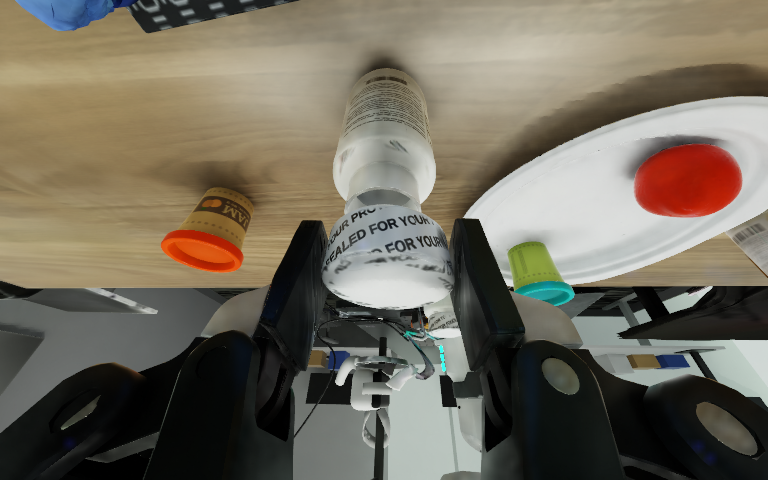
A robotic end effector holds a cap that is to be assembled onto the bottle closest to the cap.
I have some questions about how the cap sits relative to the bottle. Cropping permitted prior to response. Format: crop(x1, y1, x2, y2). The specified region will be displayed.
crop(280, 90, 510, 320)
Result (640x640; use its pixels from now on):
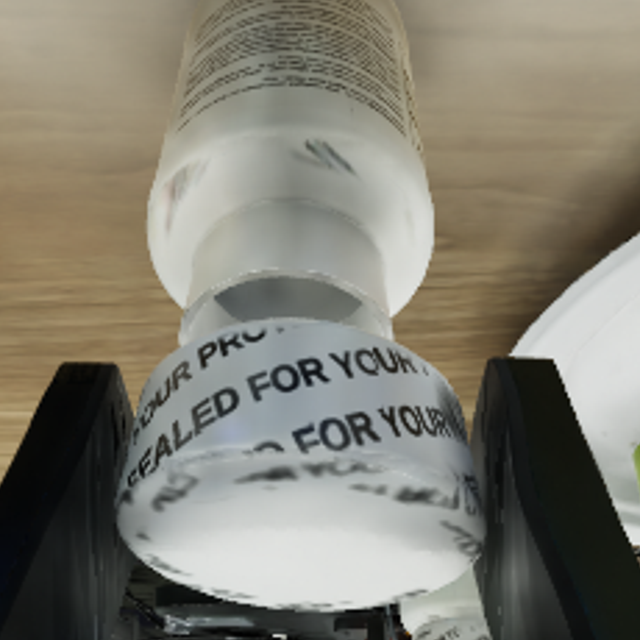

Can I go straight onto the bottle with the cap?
No. Move the cap 2.1 mm to the left and 7.0 mm further from the camera. Then slide it straight on.

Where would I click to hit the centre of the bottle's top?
[286, 349]

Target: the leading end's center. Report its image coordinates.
[300, 422]

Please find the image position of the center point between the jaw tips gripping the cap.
[303, 419]

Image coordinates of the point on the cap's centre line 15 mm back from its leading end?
[297, 536]

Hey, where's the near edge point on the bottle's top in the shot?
[286, 268]

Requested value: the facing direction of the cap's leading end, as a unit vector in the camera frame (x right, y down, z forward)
[0.04, -0.81, 0.59]

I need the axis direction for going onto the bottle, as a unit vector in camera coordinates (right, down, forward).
[0.02, -0.82, 0.57]

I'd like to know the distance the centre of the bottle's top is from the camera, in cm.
9.6 cm

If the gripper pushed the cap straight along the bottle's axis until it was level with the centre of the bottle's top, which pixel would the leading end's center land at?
[302, 316]
